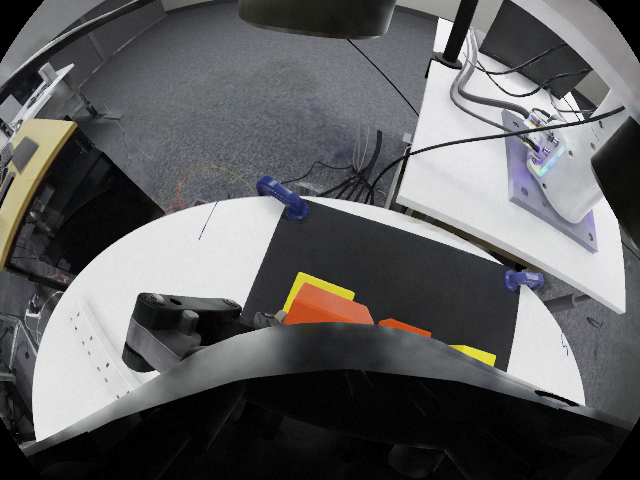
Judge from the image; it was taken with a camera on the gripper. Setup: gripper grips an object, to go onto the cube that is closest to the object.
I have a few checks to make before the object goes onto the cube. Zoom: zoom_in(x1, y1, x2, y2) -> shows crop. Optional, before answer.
zoom_in(240, 250, 450, 460)
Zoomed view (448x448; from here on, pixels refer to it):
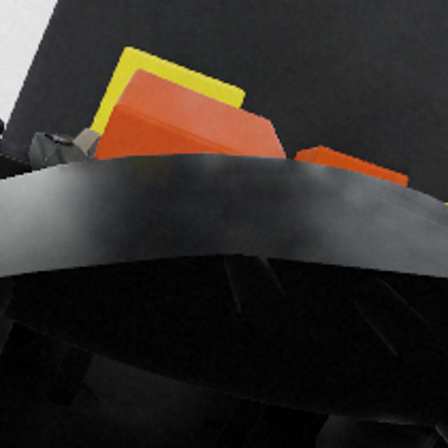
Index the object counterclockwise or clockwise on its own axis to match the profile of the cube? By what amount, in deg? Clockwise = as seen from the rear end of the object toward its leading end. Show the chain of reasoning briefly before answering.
Across its leading end, its midline runs from (110, 130) to (242, 181)
Matched to the cube, that would run from (110, 132) to (243, 180)
So it's rolled about 2° clockwise
Answer: counterclockwise, 2 degrees
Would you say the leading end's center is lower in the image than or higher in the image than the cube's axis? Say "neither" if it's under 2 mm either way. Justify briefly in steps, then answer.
Leading end at (177, 157), cube at (161, 127)
Gap along the axis ≈ 11.5 mm
Pushed straight on, it lands at (177, 158)
Its miss has a component of 30.5 px down in the image
Scale that way ≈ 2.67 px/mm
Offset = 30.5 / 2.67 = 11.4 mm
Answer: lower
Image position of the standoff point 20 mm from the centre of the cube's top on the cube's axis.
(159, 122)
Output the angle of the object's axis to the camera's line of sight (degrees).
21 degrees
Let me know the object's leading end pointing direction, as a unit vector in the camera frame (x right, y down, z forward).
[0.06, -0.03, 1.00]
